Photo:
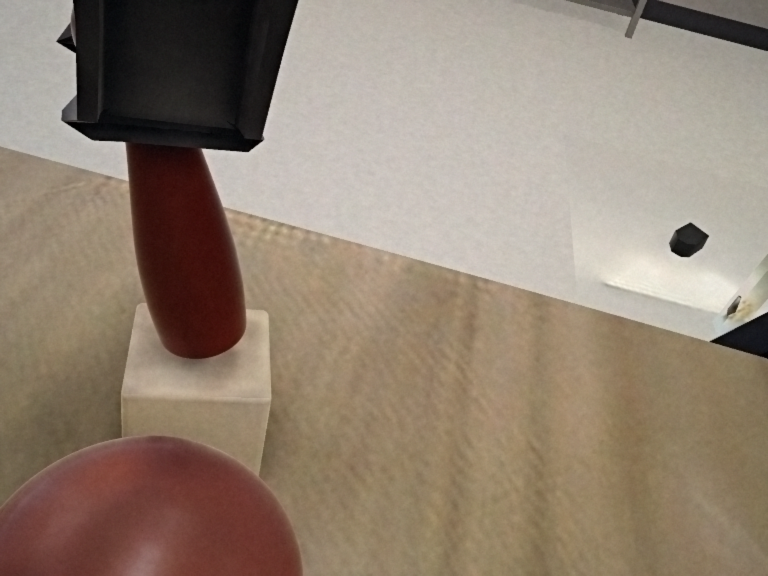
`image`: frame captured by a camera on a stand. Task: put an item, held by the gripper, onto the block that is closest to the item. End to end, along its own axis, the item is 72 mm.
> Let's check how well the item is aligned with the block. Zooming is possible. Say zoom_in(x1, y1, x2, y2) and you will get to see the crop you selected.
zoom_in(50, 10, 440, 400)
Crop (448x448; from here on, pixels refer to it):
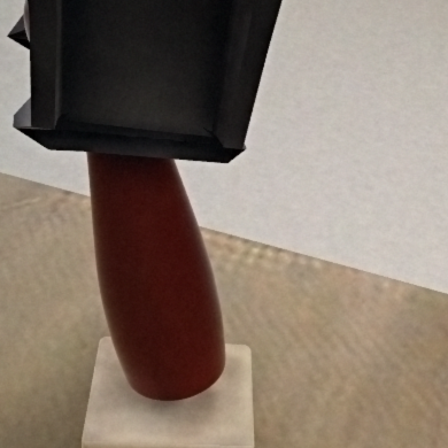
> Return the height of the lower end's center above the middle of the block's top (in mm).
4.9
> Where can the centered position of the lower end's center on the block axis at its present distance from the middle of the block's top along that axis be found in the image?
(175, 366)
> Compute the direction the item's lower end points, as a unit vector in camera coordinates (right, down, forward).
[0.00, 0.76, 0.65]
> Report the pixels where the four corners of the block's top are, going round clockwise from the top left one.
(99, 332), (251, 342), (255, 445), (80, 439)
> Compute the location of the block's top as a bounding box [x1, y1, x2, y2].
[80, 332, 255, 445]
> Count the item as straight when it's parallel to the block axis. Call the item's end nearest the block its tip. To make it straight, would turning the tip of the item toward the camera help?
Yes
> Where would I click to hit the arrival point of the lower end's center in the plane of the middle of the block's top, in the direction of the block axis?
(175, 387)
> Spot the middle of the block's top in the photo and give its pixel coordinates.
(173, 386)
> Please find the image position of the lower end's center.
(176, 368)
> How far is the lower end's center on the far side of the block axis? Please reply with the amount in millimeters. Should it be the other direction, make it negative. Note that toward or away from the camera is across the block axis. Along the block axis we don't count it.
-0.4
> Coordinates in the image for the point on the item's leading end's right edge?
(226, 363)
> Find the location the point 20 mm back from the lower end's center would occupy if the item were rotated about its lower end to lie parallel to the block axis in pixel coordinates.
(183, 278)
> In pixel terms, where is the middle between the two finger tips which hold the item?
(106, 103)
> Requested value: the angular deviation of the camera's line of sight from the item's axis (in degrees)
48
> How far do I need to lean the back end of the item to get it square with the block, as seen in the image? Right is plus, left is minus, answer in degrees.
12°
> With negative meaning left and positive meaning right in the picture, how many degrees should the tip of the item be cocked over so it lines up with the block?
-12°
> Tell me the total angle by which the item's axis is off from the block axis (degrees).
12
